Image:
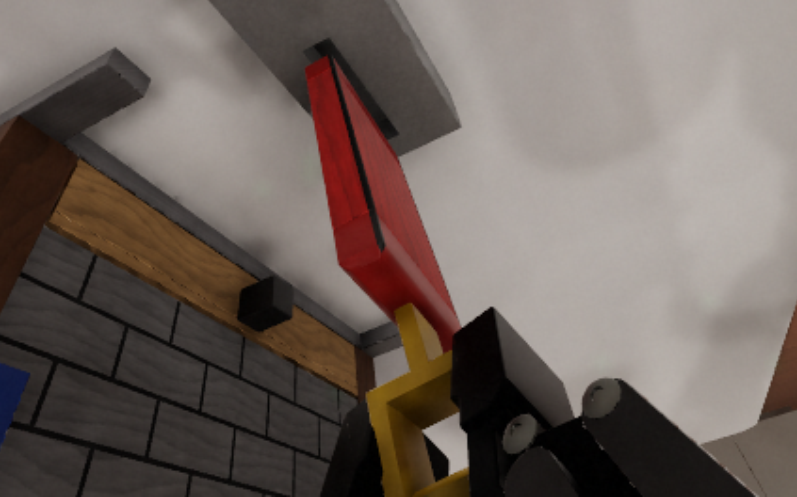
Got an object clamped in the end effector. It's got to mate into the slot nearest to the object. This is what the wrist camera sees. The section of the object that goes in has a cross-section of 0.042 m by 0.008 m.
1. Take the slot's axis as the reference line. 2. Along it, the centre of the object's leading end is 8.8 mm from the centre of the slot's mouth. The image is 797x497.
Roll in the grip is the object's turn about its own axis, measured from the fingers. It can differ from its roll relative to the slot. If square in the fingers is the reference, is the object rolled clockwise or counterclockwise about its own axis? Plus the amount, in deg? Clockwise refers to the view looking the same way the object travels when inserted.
15° clockwise

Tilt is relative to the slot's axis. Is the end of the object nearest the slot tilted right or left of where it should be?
left

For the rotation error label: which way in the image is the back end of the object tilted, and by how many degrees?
Right, 6°

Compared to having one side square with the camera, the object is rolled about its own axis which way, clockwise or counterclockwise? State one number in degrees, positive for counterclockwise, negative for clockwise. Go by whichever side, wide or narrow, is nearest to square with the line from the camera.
15

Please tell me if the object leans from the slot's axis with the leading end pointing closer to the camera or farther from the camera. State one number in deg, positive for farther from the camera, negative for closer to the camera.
5
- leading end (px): (354, 114)
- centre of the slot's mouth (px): (355, 96)
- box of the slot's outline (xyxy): [302, 37, 399, 145]
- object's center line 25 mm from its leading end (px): (370, 169)
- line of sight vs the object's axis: 34°
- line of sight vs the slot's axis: 37°
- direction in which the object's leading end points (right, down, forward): [-0.25, -0.55, 0.79]
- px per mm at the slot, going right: 3.4
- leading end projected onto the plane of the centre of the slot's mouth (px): (352, 96)
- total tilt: 8°
